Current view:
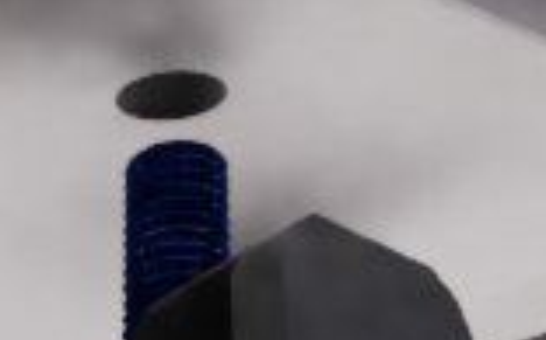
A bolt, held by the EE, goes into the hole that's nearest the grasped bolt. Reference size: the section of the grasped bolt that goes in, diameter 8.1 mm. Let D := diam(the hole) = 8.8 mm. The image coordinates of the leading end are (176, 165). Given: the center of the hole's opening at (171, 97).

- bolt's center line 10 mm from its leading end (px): (177, 277)
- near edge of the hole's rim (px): (169, 73)
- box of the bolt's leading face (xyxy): [124, 136, 227, 193]
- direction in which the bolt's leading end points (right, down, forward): [-0.01, -0.85, 0.52]
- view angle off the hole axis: 64.8°
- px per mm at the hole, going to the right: 12.3
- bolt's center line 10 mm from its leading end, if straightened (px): (188, 286)
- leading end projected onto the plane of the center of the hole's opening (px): (168, 88)
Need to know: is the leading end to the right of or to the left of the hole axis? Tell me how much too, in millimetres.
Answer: 0.2 mm left
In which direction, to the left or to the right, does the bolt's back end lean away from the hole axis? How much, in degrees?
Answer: 4.3° left
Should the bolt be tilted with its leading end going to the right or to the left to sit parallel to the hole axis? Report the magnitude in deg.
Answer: 4.3° left
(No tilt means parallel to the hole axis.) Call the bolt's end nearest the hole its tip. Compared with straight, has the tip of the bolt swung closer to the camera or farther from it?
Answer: farther
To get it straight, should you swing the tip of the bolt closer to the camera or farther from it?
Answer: closer
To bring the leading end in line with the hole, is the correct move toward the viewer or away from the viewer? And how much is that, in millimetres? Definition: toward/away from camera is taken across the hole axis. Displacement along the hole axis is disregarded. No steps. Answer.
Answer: 1.8 mm away
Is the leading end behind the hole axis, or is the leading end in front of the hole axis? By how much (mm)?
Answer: 1.8 mm in front
